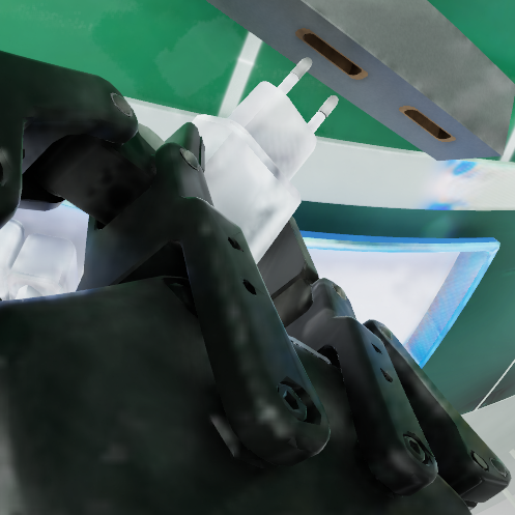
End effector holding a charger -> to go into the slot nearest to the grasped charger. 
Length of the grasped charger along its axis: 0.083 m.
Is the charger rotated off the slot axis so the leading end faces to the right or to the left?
right
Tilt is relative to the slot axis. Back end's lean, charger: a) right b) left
b
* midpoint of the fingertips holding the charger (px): [220, 190]
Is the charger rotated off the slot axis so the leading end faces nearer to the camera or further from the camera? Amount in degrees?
5.4 deg further
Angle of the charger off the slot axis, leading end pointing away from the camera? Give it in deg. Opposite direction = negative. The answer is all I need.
5.4
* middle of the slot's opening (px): [332, 54]
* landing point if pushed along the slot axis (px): [333, 55]
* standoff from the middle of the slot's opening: 10.3 mm
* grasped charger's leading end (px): [323, 78]
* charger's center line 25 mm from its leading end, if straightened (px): [295, 139]
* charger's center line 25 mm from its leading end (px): [281, 128]
